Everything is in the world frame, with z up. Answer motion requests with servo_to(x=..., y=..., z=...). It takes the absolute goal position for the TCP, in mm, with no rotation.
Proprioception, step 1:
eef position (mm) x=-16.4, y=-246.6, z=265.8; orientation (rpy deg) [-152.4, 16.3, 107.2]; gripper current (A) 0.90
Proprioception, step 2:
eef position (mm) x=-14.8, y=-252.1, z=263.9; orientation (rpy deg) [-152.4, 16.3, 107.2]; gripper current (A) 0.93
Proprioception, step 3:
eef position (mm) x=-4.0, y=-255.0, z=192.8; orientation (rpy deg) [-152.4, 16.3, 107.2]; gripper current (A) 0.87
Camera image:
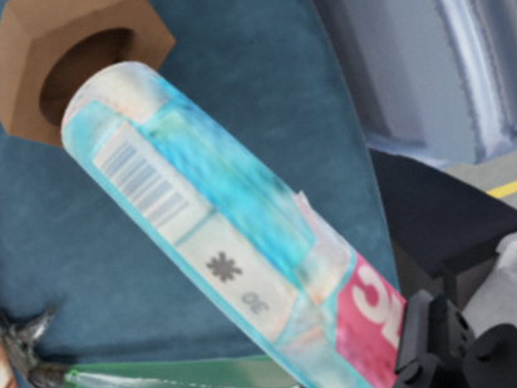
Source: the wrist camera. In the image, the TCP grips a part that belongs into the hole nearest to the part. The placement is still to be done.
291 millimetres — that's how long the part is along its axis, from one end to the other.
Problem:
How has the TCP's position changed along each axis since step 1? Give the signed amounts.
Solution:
x=12.4, y=-8.4, z=-73.0
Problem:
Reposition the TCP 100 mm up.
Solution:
servo_to(x=-4.0, y=-255.0, z=292.8)
